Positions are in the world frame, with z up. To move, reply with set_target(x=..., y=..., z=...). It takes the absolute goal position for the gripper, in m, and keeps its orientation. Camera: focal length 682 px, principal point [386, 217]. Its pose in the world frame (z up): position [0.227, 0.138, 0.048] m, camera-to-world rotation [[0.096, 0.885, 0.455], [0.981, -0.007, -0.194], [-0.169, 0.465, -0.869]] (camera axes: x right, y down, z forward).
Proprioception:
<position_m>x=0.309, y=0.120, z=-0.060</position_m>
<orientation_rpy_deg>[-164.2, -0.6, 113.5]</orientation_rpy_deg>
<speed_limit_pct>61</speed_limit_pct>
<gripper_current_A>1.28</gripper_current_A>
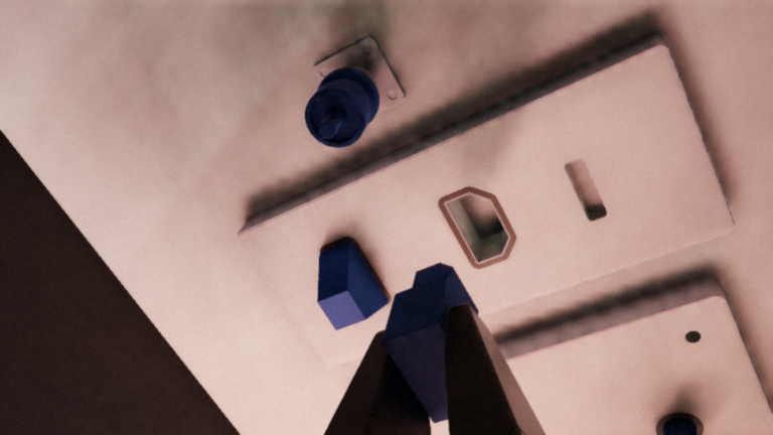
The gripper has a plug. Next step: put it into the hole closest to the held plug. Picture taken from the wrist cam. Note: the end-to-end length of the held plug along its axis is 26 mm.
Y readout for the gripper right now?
0.120
